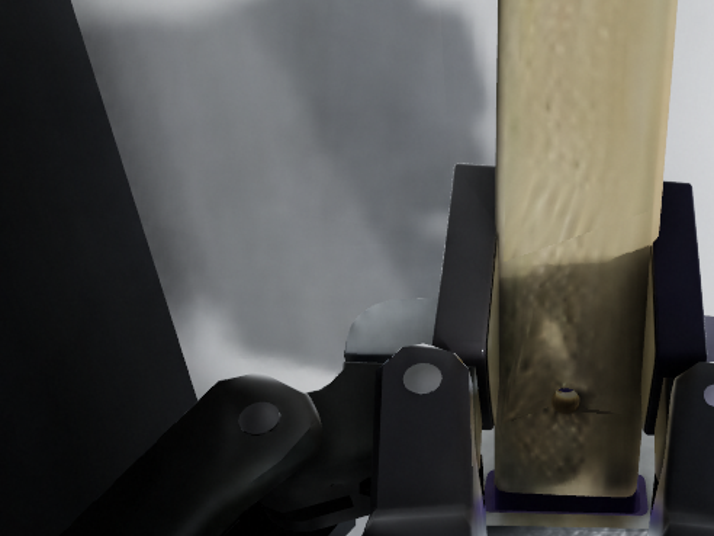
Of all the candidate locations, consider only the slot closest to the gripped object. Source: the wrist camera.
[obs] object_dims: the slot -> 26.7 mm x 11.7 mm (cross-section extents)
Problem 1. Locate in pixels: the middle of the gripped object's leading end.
(566, 485)

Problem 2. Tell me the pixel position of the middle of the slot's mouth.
(566, 492)

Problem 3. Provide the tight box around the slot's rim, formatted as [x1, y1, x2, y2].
[489, 470, 641, 514]

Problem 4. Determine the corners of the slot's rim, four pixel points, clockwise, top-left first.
(494, 470), (637, 475), (641, 514), (489, 510)

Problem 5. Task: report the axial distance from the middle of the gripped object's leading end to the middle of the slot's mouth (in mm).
1 mm

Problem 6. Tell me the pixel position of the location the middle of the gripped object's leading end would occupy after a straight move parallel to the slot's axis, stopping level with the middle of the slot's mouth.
(566, 490)

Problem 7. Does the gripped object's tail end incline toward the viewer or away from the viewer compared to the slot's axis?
away

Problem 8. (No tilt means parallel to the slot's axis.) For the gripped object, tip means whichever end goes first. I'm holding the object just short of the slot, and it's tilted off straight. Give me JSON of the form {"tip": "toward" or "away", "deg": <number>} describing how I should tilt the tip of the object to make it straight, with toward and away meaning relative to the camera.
{"tip": "away", "deg": 8}

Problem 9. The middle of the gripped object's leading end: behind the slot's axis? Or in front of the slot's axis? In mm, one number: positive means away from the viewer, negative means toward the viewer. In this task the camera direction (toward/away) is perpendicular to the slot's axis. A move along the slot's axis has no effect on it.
0
